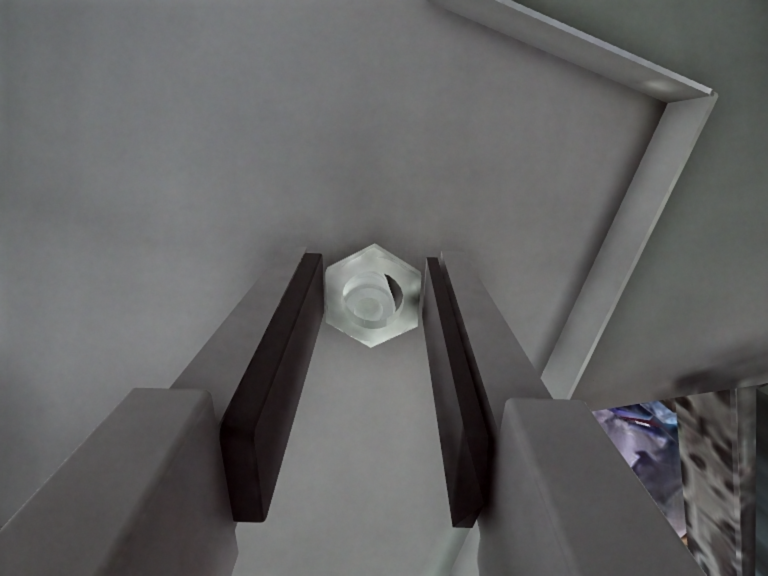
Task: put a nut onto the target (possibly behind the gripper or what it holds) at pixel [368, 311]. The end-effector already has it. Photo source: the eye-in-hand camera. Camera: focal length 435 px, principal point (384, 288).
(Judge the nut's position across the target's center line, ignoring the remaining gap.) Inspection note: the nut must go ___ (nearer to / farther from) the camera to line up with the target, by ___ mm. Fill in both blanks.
Farther from, 4.5 mm

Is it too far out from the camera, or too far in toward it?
Too far in toward the camera, 4.5 mm.

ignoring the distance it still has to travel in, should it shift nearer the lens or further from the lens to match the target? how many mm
further from the lens, 4.5 mm

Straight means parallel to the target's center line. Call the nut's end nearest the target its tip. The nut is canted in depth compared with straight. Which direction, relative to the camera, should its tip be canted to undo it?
Away from the camera

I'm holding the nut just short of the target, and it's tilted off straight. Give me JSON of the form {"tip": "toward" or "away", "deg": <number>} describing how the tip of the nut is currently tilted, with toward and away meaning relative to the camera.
{"tip": "toward", "deg": 3}

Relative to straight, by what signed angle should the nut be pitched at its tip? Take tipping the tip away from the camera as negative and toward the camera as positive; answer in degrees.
-3°

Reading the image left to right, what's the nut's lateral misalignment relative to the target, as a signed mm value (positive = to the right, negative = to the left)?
+1.5 mm

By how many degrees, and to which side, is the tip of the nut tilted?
7° to the right

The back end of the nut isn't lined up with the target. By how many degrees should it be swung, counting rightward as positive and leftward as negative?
+7°

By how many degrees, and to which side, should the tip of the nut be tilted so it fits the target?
7° to the left
